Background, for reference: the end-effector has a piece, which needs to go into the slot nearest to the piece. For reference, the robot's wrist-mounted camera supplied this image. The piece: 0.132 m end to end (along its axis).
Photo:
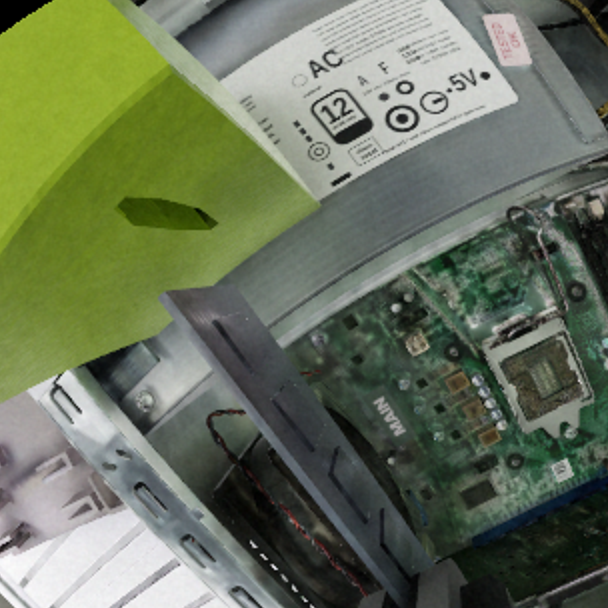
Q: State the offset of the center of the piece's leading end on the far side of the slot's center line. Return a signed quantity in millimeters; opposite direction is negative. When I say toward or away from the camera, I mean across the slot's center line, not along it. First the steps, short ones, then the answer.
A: Leading end at [202, 289], slot at [176, 217]
Gap along the axis ≈ 8.4 mm
Pushed straight in, it lands at [171, 248]
Its miss has a component of 22.2 px further from the camera
Scale that way ≈ 2.16 px/mm
Offset = 22.2 / 2.16 = 10.3 mm
Final answer: +10.3
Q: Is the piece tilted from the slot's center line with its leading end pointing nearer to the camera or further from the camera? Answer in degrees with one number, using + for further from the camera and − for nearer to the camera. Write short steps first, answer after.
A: If it were straight, the piece would be seen about 79° from end-on
It's seen about 79° from end-on
Its tail end leans 79 - 79 = 0°
Final answer: 0
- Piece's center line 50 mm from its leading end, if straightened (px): [389, 535]
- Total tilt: 1°
